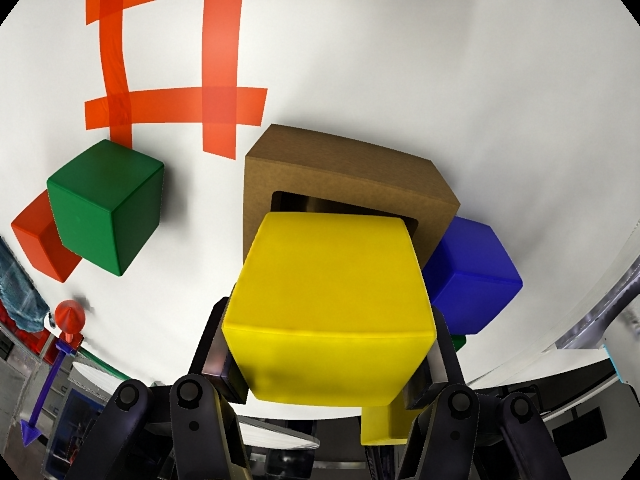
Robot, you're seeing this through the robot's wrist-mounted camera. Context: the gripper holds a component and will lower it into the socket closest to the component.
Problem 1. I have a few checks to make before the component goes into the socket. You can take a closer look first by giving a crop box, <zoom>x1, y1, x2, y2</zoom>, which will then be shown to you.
<zoom>160, 120, 490, 450</zoom>
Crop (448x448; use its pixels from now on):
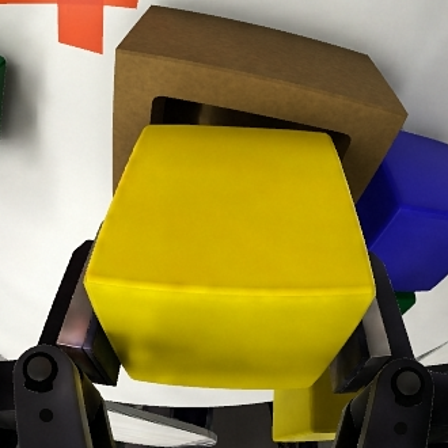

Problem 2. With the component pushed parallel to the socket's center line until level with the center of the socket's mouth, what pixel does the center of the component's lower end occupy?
[233, 190]

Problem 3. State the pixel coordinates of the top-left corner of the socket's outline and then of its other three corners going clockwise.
[152, 93], [355, 136], [291, 252], [141, 227]

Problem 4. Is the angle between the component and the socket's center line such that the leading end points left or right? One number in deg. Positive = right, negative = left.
-1

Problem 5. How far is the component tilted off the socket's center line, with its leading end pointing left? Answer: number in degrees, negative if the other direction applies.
1

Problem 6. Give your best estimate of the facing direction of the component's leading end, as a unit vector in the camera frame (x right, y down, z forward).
[0.04, -0.60, 0.80]

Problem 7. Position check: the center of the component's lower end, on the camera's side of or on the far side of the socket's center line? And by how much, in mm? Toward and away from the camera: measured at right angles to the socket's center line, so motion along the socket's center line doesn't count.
far side, 0.6 mm

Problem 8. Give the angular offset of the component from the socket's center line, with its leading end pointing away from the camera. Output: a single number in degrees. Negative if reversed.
3

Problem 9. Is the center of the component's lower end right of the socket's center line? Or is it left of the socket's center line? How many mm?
left, 0.4 mm

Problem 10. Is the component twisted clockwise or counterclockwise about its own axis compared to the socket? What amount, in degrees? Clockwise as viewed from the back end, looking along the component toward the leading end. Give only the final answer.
counterclockwise, 10°

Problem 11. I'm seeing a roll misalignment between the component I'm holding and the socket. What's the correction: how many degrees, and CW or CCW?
10° CW

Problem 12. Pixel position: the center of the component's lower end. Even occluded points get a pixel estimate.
[233, 196]

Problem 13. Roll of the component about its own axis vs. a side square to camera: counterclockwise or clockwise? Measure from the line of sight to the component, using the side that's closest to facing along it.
clockwise

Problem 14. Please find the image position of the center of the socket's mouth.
[235, 188]

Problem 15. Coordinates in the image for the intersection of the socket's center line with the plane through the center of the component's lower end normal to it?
[235, 195]
